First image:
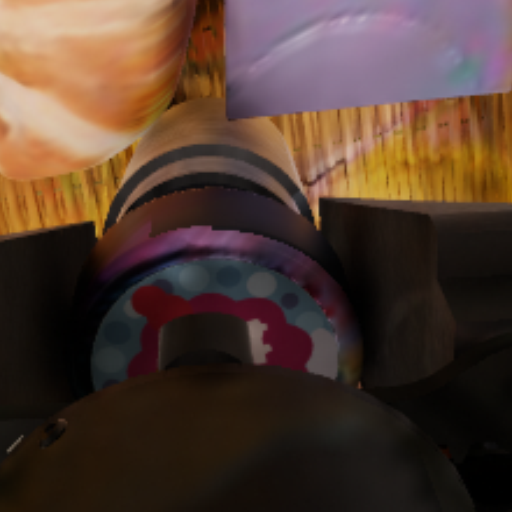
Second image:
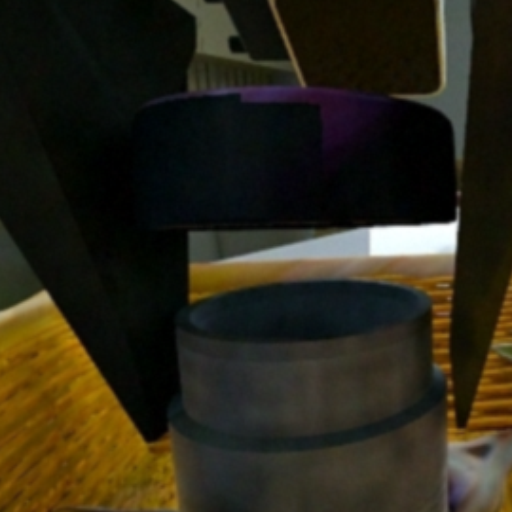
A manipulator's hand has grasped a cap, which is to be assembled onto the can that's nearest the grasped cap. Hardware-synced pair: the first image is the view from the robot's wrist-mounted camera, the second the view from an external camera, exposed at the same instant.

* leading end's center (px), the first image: (212, 314)
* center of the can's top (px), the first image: (209, 273)
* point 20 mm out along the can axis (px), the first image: (208, 314)
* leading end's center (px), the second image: (308, 226)
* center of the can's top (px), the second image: (310, 304)
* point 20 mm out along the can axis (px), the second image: (303, 180)
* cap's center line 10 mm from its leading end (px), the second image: (305, 165)
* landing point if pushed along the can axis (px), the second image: (312, 299)
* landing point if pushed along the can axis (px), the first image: (213, 289)

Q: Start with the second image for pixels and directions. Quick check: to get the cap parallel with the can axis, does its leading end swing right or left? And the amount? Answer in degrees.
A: right, 1 degree

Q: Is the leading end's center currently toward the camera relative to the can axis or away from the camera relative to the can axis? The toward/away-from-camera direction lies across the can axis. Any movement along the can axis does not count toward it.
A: away

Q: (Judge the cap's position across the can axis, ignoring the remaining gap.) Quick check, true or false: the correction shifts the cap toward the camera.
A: True

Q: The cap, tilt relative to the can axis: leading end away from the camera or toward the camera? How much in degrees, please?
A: toward, 8 degrees

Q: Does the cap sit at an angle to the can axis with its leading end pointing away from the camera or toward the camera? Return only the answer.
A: toward

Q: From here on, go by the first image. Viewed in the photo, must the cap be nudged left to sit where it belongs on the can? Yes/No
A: Yes
